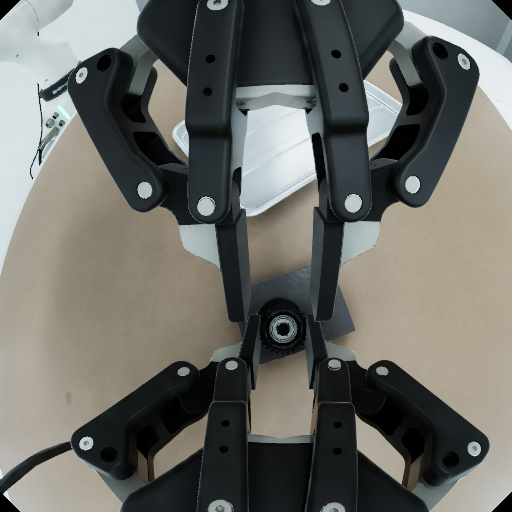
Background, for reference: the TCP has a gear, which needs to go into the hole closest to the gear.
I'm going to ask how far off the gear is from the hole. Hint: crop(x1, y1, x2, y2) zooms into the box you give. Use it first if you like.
crop(230, 260, 360, 390)
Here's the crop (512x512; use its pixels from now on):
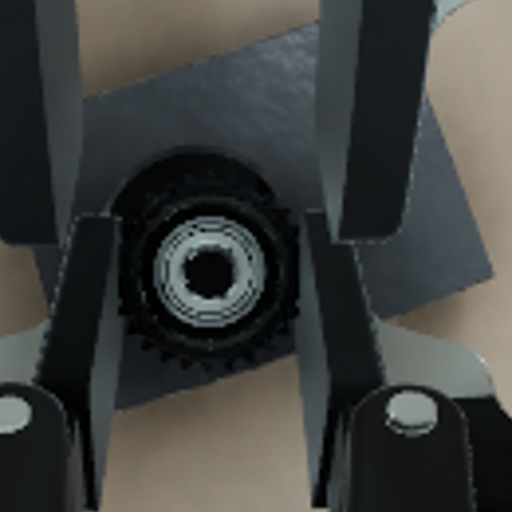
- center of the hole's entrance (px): (196, 240)
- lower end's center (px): (209, 274)
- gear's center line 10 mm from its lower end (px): (209, 272)
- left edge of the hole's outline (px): (98, 241)
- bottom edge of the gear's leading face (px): (210, 367)
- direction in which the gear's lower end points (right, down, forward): [0.11, 0.33, 0.94]
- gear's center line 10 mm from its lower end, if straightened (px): (210, 272)
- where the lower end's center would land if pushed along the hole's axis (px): (209, 274)

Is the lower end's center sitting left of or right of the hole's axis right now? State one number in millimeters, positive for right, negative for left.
1.8

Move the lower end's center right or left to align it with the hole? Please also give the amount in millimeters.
left, 1.8 mm

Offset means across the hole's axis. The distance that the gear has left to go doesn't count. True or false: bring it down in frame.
False

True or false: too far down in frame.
True
